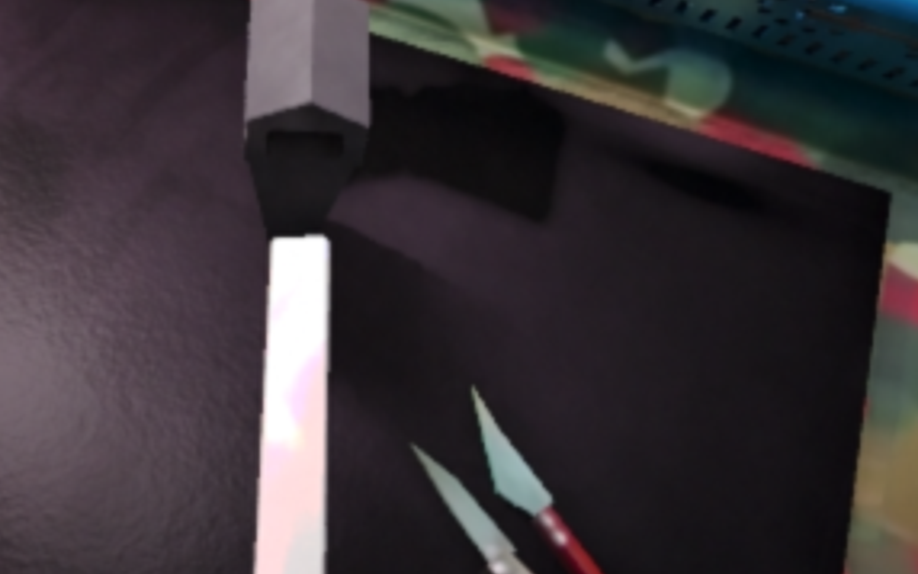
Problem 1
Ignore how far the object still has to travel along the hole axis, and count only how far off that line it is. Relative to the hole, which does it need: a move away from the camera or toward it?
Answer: toward
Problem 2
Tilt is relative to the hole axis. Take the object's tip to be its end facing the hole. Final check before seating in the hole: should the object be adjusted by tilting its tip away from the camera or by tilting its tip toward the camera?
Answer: It should be adjusted by tilting its tip 9.1° toward the camera.
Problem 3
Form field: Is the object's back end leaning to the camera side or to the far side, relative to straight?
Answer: The back end leans 9.1° to the camera side.
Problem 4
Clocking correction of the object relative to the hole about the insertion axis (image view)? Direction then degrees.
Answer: CW 8.6 deg
